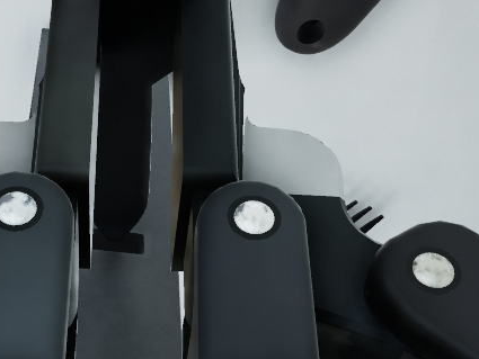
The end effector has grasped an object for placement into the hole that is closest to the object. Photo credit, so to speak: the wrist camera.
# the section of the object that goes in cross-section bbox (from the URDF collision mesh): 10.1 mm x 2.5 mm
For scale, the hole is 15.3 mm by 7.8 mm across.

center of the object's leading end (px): [113, 236]
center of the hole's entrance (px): [113, 240]
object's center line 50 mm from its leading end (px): [117, 163]
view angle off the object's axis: 17°
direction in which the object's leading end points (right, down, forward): [-0.07, 0.34, 0.94]
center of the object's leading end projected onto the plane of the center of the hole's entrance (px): [112, 241]
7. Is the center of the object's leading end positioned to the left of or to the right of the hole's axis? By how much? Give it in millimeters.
left, 0.1 mm
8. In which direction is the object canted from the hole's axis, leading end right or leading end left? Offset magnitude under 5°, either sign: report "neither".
neither
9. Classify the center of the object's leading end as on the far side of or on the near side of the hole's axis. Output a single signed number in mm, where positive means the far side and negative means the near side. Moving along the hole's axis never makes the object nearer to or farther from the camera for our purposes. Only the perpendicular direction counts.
-0.3
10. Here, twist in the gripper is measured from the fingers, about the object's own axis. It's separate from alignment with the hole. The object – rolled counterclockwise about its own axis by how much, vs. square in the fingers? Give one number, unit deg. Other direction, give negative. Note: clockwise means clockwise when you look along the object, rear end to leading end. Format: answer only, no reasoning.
2
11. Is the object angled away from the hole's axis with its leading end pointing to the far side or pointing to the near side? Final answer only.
far side
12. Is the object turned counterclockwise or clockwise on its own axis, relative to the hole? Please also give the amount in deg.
counterclockwise, 3°
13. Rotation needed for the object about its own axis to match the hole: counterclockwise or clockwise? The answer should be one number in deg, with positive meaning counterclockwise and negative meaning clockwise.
-3
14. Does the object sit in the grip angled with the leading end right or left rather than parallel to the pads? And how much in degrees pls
left, 1°
